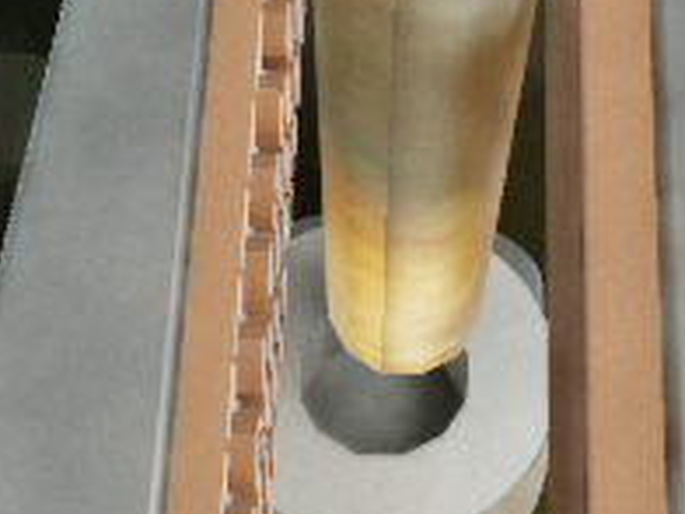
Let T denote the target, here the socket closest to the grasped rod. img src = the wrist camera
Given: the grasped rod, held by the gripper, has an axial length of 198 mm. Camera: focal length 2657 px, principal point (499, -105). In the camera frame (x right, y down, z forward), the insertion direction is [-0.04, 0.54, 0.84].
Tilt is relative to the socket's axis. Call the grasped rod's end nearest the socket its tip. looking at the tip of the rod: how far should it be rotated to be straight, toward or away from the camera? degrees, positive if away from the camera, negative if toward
-11°

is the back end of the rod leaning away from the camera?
no

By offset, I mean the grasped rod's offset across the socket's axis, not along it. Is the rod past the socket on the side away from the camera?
Yes

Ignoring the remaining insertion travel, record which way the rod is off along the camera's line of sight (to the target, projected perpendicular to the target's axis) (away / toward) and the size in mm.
Away, 4.7 mm

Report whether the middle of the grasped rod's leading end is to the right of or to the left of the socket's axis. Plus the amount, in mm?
Right, 1.7 mm

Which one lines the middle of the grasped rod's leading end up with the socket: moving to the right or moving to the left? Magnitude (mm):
Left, 1.7 mm

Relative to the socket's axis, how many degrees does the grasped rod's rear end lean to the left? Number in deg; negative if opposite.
0

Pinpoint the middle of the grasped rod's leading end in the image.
(404, 299)

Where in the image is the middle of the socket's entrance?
(382, 373)

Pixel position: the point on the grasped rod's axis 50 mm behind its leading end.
(416, 121)

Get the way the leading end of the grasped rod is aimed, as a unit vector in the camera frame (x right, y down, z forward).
[-0.05, 0.38, 0.93]

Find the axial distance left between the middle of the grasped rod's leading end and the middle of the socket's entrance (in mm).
4.7 mm

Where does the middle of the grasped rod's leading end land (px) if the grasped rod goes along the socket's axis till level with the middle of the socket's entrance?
(403, 321)
